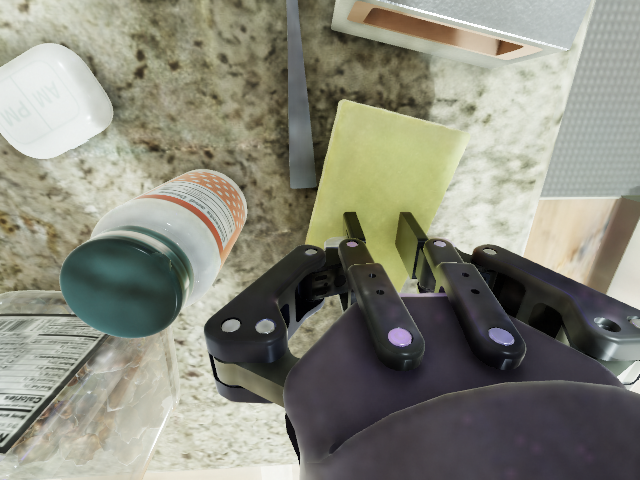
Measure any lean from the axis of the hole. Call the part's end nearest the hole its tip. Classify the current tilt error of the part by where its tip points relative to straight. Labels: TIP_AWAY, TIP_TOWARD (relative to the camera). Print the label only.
TIP_TOWARD
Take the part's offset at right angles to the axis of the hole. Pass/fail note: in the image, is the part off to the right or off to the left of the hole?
Off to the left
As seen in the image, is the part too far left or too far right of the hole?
Too far left
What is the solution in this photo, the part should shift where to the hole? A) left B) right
B
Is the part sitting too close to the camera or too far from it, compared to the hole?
Too far
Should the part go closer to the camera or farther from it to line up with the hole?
Closer
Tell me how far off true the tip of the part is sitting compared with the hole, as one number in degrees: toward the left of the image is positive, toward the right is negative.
-4°
